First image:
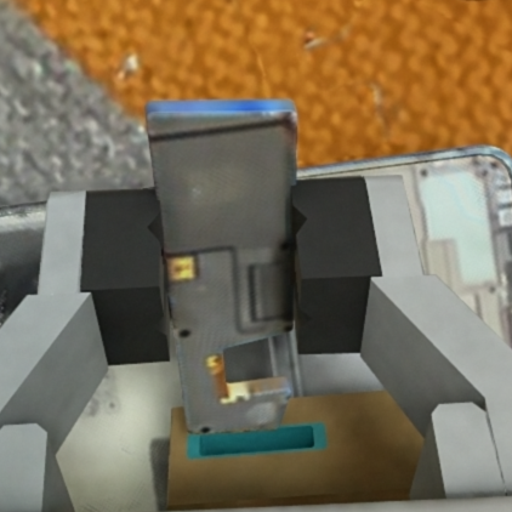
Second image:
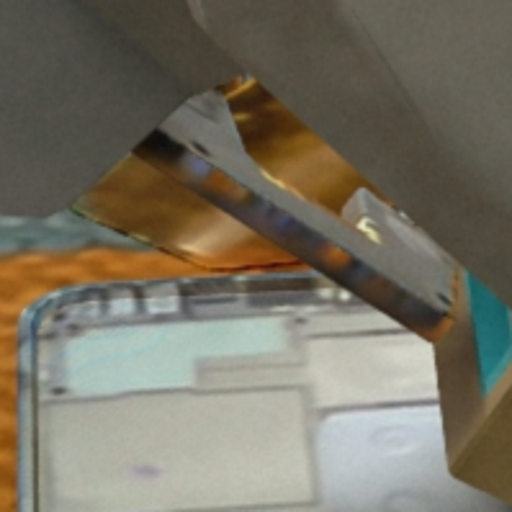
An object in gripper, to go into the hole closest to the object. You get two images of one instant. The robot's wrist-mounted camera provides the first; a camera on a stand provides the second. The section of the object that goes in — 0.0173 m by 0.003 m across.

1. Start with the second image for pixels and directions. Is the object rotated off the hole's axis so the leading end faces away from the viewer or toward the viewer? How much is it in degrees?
2.8° toward

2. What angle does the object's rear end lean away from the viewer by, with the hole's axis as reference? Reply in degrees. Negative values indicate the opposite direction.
2.8

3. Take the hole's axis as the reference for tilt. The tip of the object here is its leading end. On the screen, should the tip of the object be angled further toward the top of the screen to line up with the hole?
Yes

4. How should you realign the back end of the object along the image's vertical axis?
Tilt it down

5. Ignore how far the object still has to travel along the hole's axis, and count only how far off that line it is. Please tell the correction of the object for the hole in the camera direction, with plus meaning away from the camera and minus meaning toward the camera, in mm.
+2.6 mm

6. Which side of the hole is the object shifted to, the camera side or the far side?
The camera side, 2.6 mm.

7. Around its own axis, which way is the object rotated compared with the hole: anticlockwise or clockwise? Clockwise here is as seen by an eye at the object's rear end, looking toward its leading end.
Anticlockwise

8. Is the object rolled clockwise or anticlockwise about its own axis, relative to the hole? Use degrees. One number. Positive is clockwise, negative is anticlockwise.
-6.8

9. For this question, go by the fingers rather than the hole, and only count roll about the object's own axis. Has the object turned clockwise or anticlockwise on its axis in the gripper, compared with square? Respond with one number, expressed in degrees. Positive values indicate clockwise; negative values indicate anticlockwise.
-5.3
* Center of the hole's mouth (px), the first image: (256, 440)
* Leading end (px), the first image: (235, 428)
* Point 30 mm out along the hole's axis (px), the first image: (234, 308)
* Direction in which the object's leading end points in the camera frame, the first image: [0.04, 0.77, 0.63]
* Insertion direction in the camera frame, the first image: [0.14, 0.82, 0.56]
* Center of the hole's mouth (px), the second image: (488, 302)
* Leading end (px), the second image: (456, 305)
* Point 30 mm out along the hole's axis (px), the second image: (174, 148)
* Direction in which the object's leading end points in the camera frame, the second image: [0.79, 0.52, 0.33]
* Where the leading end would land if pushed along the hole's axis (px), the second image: (490, 322)
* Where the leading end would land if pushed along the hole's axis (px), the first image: (238, 441)

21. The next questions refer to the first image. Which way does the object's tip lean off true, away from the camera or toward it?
Away

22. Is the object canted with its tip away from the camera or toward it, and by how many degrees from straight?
Tip away from the camera, 5.6°
